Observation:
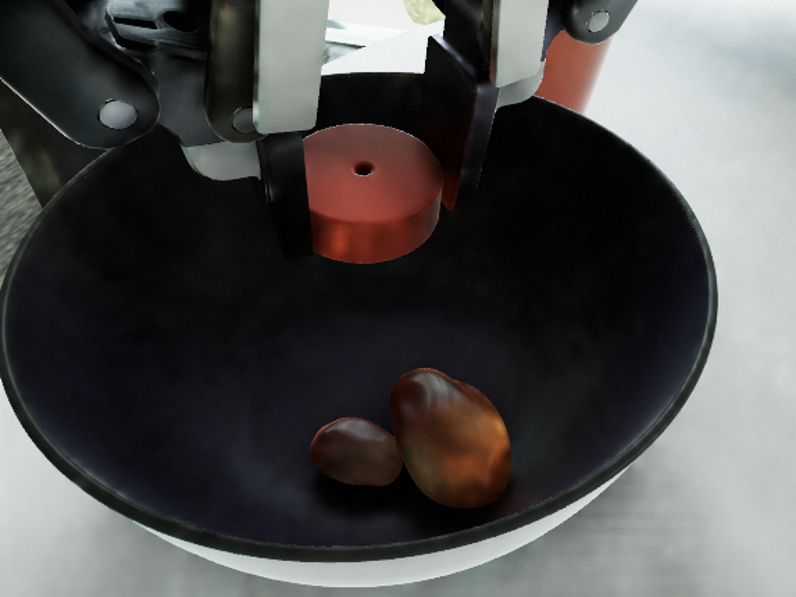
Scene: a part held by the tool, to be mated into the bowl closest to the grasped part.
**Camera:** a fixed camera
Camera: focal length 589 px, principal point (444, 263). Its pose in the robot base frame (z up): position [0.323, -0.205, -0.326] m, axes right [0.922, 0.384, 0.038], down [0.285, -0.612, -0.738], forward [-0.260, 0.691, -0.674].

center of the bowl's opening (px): (373, 219)
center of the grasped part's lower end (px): (363, 209)
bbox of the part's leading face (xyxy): [286, 162, 438, 265]
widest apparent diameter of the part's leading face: 153 px
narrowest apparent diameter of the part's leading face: 103 px
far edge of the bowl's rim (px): (363, 78)
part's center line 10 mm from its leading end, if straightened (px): (361, 176)
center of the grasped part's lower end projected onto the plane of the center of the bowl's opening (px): (364, 221)
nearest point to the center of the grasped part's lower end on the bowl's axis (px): (372, 206)
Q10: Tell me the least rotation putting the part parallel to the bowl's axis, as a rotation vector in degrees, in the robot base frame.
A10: [-4, -5, 0]
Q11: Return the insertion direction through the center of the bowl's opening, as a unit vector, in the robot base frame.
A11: [0.00, 0.00, -1.00]
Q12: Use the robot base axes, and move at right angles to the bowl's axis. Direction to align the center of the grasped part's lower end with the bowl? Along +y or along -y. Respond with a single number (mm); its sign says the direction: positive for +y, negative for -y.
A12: 1.9
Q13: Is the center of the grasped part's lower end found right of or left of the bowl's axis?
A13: left
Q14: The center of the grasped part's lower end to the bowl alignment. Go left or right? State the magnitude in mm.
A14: 2.3 mm right
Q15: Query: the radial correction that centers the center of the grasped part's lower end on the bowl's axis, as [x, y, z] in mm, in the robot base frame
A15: [1.5, 1.9, 0.0]
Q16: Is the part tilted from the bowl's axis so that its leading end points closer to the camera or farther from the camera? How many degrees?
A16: 5° farther
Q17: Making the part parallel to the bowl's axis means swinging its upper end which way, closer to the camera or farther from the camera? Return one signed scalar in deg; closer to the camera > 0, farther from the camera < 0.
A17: -5
